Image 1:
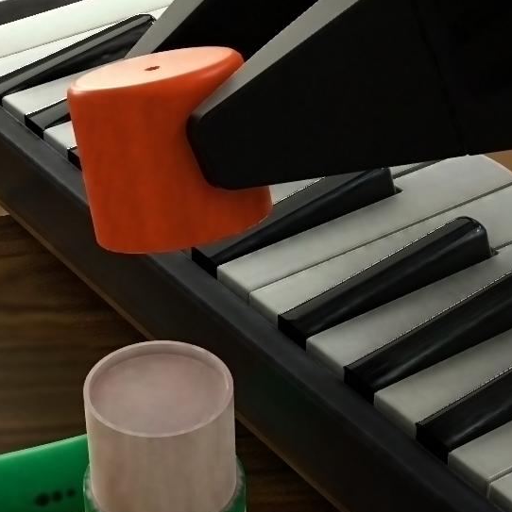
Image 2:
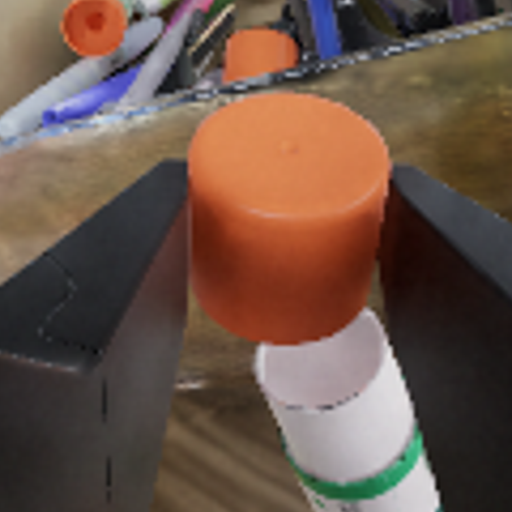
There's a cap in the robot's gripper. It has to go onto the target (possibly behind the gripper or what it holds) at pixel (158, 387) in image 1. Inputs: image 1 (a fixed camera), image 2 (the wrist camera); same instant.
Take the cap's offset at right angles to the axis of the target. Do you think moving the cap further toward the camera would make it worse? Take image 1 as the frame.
No
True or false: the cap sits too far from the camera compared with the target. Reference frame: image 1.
True
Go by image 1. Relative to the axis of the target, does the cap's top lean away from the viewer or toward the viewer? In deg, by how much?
18 deg away
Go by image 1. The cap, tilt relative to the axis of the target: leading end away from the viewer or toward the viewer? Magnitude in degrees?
18 deg toward
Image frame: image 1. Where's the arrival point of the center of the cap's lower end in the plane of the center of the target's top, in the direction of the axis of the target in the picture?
[191, 366]
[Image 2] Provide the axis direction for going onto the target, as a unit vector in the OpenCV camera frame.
[0.34, 0.77, 0.54]
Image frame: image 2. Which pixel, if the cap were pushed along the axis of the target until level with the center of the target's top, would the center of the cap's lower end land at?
[328, 384]
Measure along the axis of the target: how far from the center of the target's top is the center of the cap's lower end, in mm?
27 mm
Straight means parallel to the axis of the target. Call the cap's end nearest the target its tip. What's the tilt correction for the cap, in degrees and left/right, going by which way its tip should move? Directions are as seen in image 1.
8° left
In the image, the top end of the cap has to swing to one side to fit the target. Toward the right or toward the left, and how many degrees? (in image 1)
Toward the right, 8°
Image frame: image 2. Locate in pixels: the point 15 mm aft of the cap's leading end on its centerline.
[285, 195]
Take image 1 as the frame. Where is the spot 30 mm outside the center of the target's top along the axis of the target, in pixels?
[148, 223]
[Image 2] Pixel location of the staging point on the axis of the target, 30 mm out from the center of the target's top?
[264, 225]
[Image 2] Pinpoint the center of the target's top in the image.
[318, 351]
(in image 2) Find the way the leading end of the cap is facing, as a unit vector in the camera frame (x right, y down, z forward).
[0.00, 0.79, 0.62]
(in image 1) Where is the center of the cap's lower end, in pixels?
[184, 223]
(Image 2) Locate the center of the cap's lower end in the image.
[279, 272]
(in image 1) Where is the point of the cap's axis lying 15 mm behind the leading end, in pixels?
[164, 124]
